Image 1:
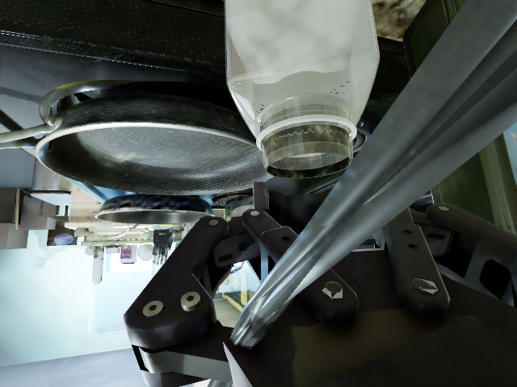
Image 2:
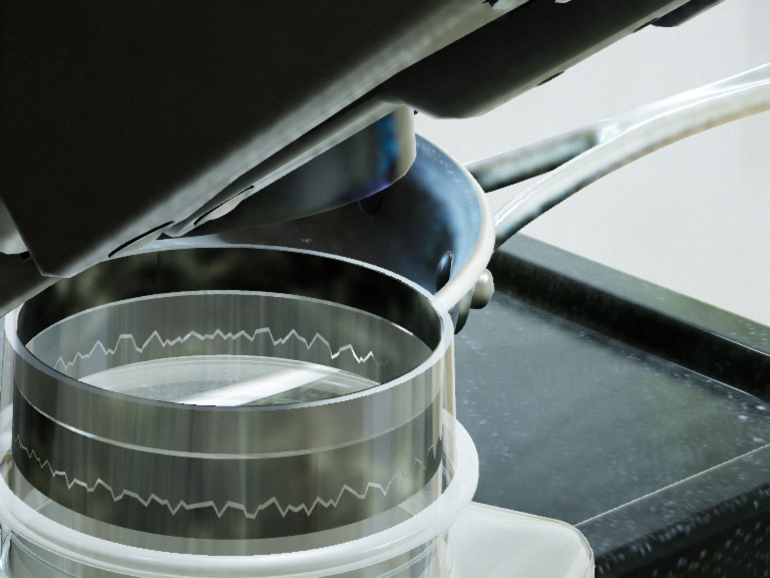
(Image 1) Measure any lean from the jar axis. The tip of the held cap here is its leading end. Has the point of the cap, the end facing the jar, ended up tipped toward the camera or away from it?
Toward the camera
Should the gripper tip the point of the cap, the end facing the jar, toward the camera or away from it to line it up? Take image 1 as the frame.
Away from it
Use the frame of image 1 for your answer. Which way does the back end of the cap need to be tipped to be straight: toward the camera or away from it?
The back end needs to be tipped toward the camera.
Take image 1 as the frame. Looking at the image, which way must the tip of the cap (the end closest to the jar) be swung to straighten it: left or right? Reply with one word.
left
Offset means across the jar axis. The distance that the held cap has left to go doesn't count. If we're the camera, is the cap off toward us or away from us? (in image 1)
away from us
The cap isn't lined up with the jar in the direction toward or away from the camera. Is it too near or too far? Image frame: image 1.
Too far
